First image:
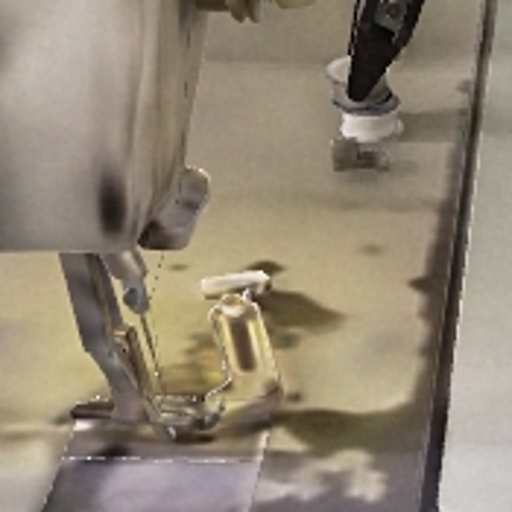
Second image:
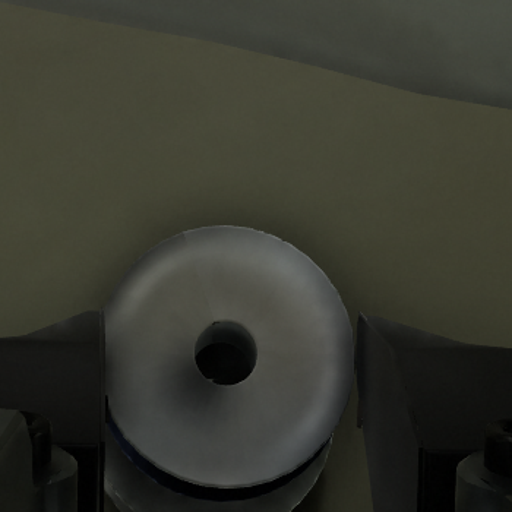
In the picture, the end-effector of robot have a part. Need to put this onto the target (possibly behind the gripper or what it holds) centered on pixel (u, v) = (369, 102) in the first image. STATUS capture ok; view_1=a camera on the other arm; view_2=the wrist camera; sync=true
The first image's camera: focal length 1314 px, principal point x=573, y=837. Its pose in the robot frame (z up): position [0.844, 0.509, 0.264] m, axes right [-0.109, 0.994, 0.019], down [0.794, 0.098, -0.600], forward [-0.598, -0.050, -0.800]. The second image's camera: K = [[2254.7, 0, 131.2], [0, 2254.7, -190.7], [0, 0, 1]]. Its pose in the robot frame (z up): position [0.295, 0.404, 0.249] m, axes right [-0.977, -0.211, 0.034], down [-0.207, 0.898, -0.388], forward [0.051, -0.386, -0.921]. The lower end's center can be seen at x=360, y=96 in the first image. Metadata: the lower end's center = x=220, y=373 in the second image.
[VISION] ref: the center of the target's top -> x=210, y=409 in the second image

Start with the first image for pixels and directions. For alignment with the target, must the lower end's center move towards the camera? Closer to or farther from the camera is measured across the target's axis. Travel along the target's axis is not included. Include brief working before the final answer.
Lower end at x=360, y=96, target at x=369, y=102
Gap along the axis ≈ 2.0 mm
Pushed straight on, it lands at x=361, y=101
Its miss has a component of 1.2 px away from the camera
Scale that way ≈ 1.11 px/mm
Offset = 1.2 / 1.11 = 1.1 mm
=> yes
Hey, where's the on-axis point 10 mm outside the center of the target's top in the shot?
x=366, y=76
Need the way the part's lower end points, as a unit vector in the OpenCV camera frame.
[0.01, 0.58, 0.82]
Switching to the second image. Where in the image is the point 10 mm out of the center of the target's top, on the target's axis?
x=217, y=395
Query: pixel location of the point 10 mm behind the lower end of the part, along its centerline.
x=225, y=354
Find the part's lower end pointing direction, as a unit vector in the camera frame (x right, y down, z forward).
[-0.01, 0.42, 0.91]
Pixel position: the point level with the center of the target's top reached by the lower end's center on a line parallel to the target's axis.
x=219, y=376
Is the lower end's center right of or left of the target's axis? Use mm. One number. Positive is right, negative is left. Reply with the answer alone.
0.9
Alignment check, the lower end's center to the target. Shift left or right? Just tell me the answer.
left
